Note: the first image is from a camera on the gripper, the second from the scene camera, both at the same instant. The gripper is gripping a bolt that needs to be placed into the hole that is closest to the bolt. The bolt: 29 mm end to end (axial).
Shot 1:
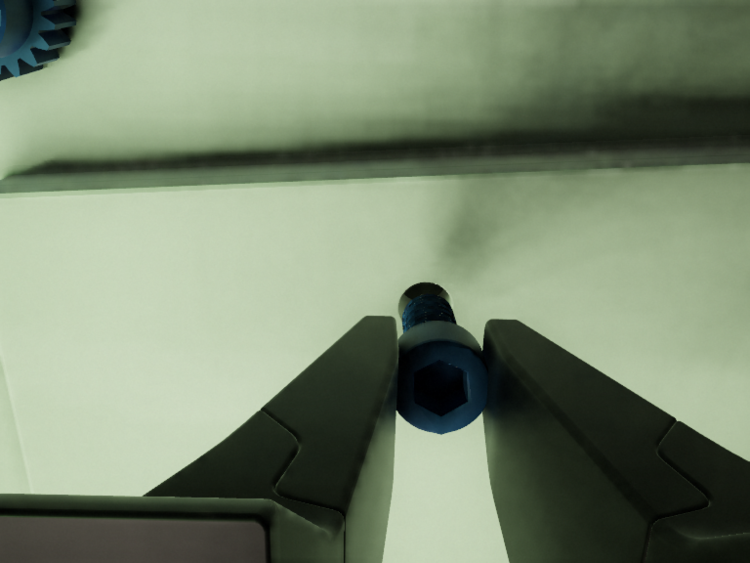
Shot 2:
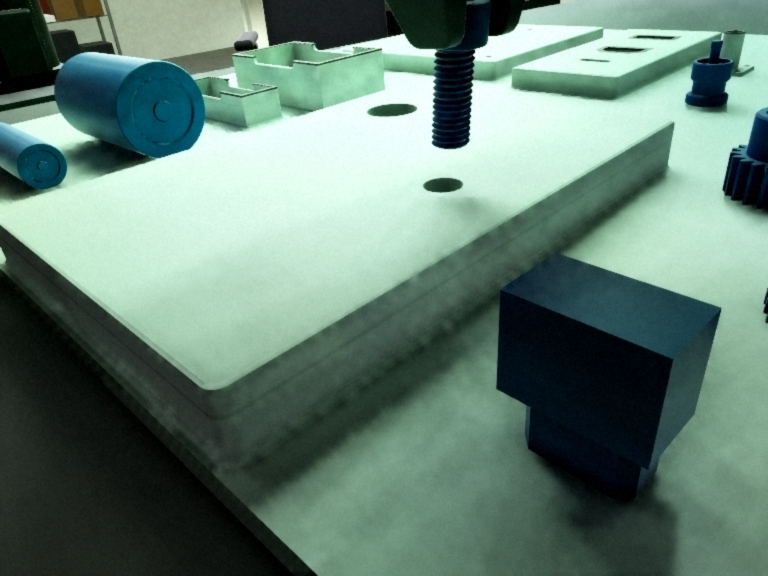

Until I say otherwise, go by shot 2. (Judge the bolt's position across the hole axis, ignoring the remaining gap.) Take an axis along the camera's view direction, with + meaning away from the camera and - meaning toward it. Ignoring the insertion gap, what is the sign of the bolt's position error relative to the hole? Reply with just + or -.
-
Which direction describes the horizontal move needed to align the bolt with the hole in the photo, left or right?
Left
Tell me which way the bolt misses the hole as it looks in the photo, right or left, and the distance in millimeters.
Right, 1.9 millimeters
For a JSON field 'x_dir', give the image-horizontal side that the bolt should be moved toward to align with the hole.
left
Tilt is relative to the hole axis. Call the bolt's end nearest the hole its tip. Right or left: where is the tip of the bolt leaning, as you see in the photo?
left
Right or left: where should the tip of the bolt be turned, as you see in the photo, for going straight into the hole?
right
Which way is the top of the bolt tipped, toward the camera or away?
toward
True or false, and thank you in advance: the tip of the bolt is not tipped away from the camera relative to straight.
False
